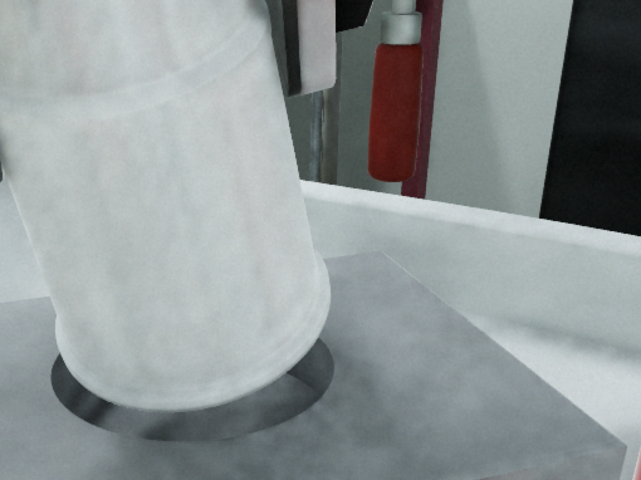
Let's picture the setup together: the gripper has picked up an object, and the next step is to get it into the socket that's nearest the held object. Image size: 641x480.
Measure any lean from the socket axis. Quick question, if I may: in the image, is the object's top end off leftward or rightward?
It is off 10° leftward.

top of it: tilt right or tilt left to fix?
right

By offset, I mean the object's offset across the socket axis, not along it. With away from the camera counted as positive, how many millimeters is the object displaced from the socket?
-0.7 mm

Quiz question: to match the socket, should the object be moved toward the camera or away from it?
Away from it

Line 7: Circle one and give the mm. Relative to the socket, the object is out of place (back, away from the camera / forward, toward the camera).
Forward, toward the camera, 0.7 mm

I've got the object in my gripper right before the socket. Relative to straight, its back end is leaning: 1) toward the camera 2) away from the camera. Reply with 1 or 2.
1
